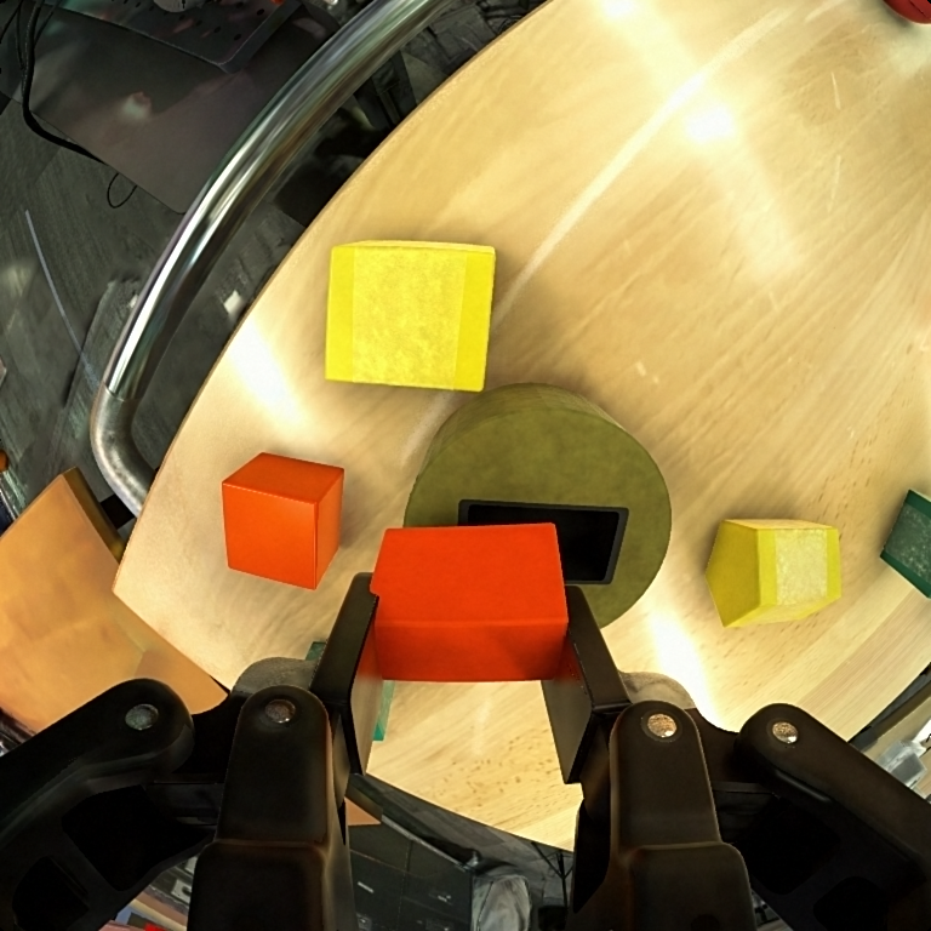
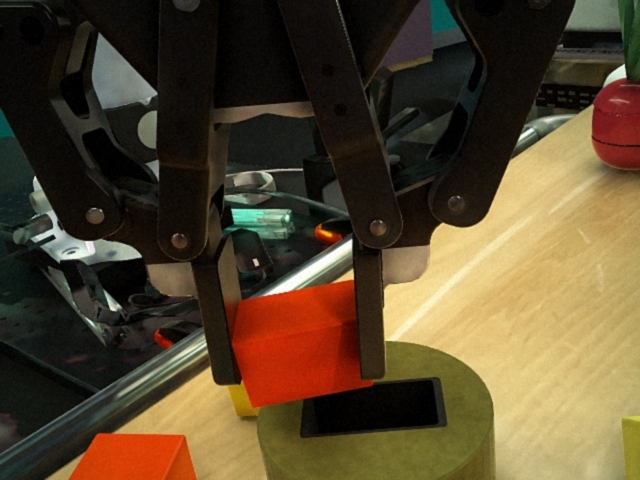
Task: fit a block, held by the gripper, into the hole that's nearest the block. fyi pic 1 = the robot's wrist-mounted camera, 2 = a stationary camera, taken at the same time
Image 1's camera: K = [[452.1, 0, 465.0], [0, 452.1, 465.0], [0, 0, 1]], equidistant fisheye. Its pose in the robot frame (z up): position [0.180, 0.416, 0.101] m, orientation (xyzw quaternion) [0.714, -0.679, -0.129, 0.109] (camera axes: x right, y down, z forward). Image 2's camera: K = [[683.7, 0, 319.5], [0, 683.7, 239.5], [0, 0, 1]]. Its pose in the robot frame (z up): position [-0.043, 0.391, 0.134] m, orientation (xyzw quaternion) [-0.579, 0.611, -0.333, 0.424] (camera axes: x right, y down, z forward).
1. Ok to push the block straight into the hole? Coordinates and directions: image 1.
Not yet. Tilt the block's tail end 3 deg right and 17 deg toward the camera, pivoting on its leading end. Roll it 7 deg clockwise, as seen from its tail end. Shift the block 16.9 mm right and 6.6 mm away from the camera. Then push it straight in.
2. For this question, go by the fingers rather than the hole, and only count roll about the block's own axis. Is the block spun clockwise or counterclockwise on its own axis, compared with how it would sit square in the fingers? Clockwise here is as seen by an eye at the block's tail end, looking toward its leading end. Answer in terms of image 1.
Counterclockwise
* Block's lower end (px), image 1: (471, 553)
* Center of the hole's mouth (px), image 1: (541, 545)
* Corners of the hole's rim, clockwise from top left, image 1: (468, 504), (620, 511), (605, 580), (464, 575)
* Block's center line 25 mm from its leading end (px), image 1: (467, 647)
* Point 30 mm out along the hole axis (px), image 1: (557, 618)
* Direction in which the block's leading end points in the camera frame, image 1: [0.04, -0.59, 0.80]
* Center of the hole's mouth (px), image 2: (372, 406)
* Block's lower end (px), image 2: (310, 373)
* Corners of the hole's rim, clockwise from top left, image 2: (311, 390), (432, 379), (440, 424), (308, 434)
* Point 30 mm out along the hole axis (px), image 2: (361, 322)
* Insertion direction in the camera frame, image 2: [0.13, 0.90, 0.42]
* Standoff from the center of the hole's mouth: 11.6 mm
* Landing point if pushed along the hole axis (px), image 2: (315, 403)
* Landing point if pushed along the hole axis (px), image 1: (472, 529)
